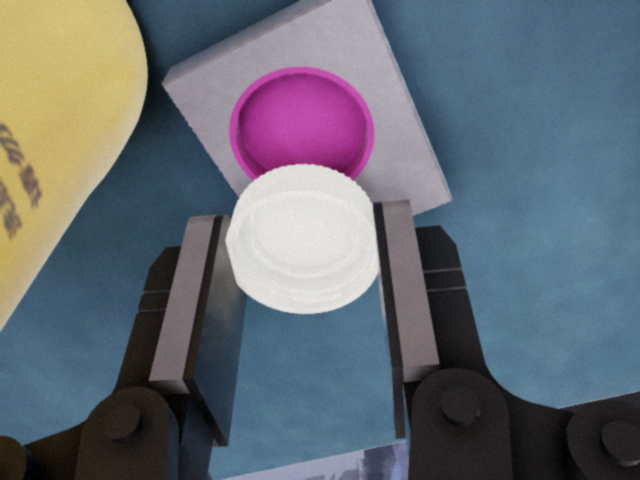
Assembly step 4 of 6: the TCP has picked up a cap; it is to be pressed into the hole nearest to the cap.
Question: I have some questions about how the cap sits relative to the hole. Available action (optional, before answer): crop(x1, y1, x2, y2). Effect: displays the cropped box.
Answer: crop(170, 0, 500, 330)
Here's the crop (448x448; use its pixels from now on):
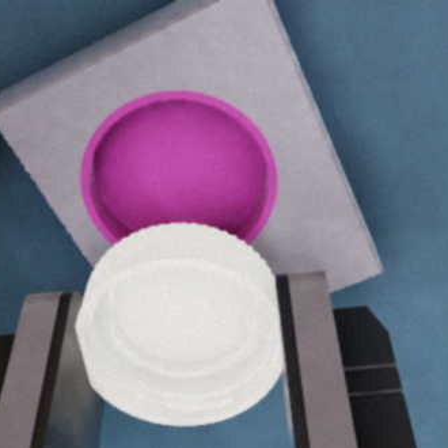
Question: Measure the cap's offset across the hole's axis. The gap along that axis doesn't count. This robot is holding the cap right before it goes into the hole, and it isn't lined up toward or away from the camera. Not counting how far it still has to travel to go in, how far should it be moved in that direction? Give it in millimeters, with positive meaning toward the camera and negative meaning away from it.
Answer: +6.6 mm
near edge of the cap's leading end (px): [188, 219]
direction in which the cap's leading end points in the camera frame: [0.02, -0.60, 0.80]
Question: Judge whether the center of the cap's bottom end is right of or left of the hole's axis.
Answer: right
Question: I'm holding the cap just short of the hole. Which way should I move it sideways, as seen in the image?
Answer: Left.
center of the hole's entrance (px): [178, 186]
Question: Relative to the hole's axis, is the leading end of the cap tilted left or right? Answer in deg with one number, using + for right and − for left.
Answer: 1
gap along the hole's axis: 0.0253 m
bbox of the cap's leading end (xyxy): [87, 219, 280, 377]
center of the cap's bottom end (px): [183, 304]
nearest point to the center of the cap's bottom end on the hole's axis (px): [173, 266]
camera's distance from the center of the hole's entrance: 13.6 cm
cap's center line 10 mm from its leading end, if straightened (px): [181, 345]
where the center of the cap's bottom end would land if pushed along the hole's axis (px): [187, 221]
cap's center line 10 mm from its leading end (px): [180, 345]
